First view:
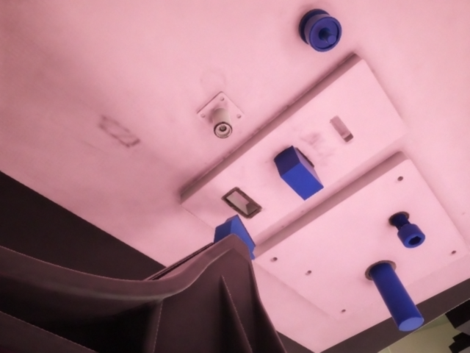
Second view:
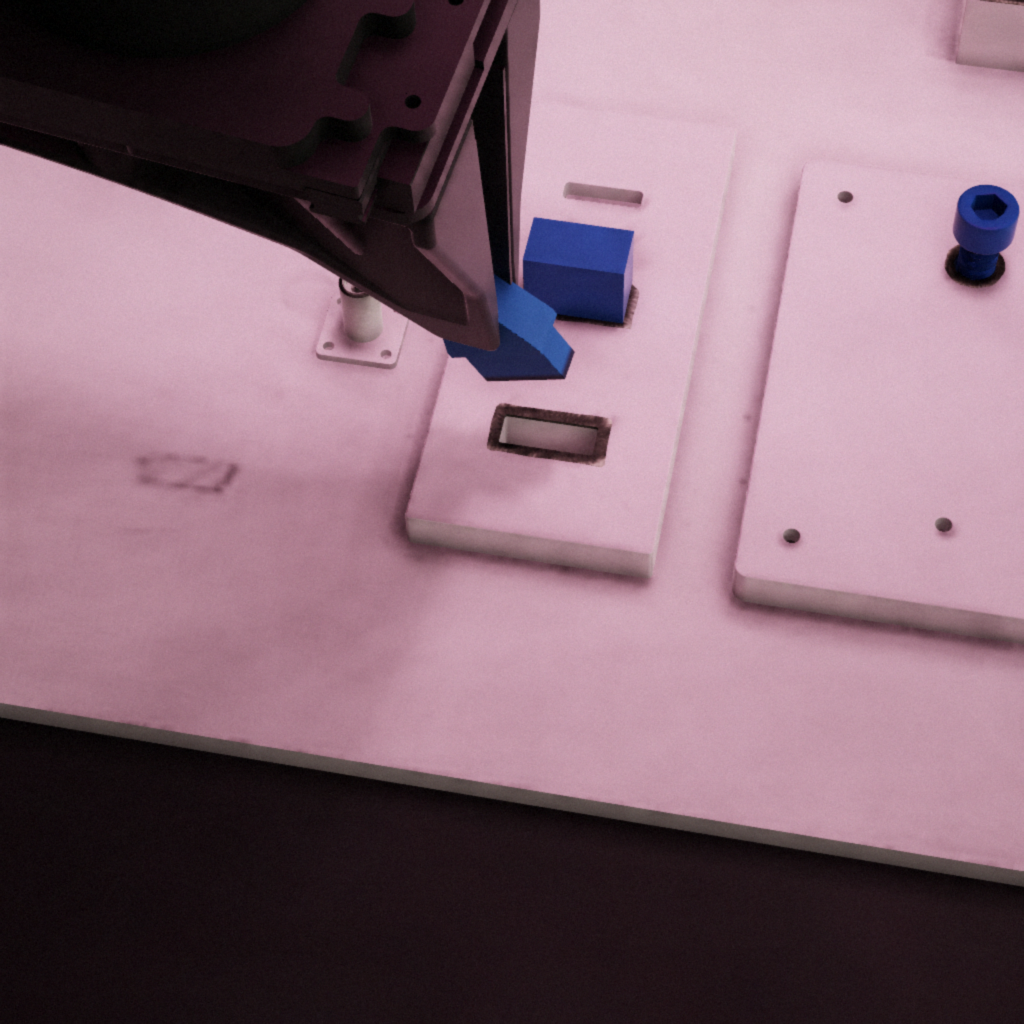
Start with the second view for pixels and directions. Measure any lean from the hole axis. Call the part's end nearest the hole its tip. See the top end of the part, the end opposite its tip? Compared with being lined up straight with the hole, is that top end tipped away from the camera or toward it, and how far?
Away from the camera, 2 degrees.
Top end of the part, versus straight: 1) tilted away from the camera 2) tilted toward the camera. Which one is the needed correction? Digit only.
2
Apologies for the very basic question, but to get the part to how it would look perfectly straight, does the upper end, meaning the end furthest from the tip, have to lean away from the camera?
No
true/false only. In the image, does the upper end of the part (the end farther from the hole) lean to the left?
true
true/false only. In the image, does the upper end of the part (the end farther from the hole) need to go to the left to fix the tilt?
false
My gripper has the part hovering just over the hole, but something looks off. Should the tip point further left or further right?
Further left.
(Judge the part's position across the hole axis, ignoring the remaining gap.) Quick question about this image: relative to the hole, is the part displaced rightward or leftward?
It's displaced leftward.
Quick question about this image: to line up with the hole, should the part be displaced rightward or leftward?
It should be displaced rightward.
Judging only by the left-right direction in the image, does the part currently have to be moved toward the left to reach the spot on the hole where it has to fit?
No
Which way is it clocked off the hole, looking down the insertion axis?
Clockwise
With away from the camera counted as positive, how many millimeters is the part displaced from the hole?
-0.8 mm
